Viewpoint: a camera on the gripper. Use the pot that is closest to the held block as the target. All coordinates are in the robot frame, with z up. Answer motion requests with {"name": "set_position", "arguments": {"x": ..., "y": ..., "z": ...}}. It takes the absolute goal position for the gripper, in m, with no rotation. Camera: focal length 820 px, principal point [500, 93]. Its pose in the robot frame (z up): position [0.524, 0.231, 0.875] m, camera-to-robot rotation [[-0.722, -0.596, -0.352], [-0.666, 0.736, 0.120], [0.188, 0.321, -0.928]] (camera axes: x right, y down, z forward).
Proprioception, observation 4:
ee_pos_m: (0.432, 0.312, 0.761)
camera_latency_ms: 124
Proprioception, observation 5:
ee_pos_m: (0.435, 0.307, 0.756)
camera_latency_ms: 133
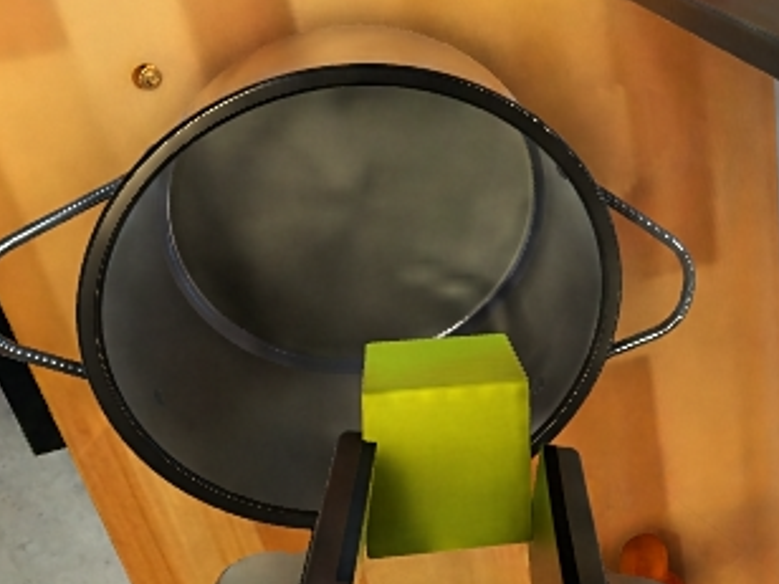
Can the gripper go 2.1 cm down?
{"name": "set_position", "arguments": {"x": 0.435, "y": 0.307, "z": 0.735}}
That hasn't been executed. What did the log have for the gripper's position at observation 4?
(0.432, 0.312, 0.761)
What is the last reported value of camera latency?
133 ms
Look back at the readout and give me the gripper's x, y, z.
(0.435, 0.307, 0.756)
